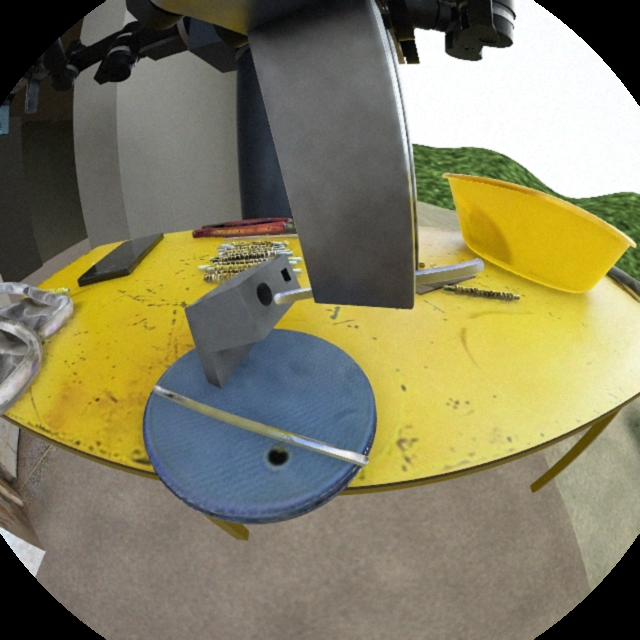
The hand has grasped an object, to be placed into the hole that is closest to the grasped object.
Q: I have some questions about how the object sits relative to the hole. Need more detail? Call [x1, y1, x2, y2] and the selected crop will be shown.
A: [240, 260, 340, 360]
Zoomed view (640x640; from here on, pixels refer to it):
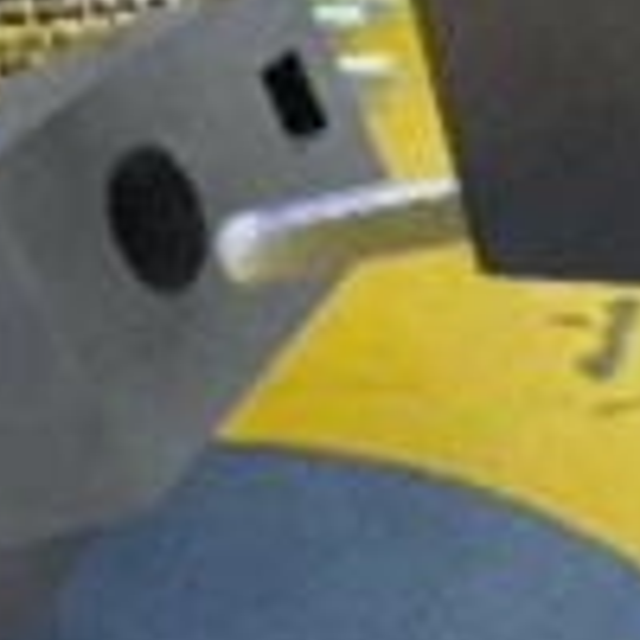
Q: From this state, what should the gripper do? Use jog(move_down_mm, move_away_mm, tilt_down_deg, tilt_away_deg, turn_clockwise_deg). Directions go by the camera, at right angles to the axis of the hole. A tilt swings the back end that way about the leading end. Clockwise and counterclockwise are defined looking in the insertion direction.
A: jog(-2.6, -0.4, -6, 5, 0)
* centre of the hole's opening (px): (159, 219)
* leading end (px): (231, 252)
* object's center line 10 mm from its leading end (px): (412, 220)
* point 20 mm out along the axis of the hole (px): (533, 90)
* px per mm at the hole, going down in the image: 20.9
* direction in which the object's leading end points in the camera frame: [-0.88, 0.10, 0.46]
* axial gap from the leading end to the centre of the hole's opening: 3.0 mm
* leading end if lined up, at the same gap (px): (209, 201)
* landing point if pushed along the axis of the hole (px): (180, 269)
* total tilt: 8°
